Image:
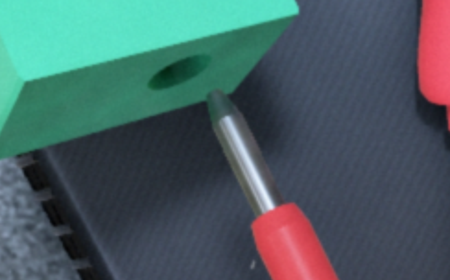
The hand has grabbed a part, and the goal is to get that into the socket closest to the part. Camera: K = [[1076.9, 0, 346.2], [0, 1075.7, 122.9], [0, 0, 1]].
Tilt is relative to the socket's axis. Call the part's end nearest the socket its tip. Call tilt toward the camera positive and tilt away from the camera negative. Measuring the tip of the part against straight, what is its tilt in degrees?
-5°
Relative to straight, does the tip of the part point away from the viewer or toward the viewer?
away
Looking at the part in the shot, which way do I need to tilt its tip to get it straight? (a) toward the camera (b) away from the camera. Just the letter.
a
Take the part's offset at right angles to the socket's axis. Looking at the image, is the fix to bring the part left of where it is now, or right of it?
The fix is to bring it left.
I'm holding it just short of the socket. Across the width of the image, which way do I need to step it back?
To the left.
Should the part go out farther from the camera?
Yes
